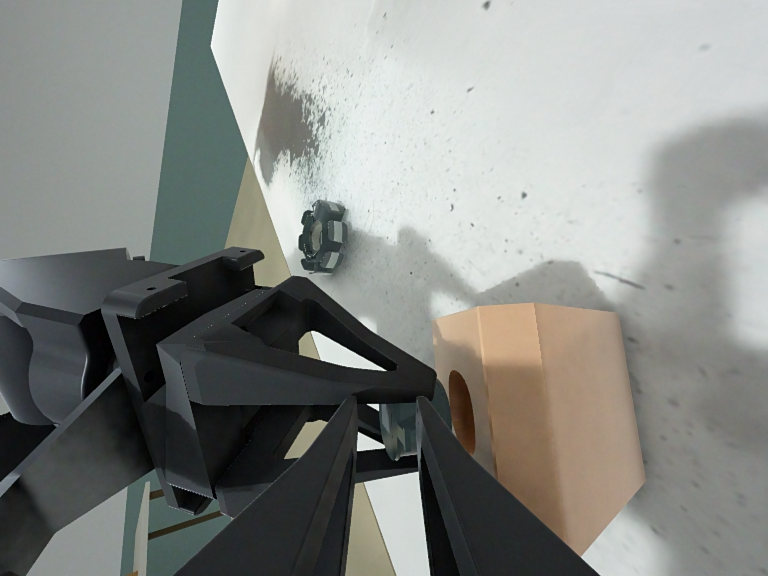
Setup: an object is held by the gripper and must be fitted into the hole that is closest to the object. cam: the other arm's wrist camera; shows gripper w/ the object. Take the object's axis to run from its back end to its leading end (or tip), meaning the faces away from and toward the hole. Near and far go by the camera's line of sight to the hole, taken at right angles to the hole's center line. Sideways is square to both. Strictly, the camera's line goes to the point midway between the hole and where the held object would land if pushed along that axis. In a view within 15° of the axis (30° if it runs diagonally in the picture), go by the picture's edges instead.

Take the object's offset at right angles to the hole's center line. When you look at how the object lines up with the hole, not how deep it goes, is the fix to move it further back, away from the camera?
No

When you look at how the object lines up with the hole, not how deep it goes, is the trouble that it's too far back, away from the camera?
Yes

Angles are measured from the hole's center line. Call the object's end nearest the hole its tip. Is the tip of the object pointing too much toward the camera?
No

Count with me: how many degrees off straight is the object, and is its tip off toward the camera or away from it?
10 degrees, away from the camera.
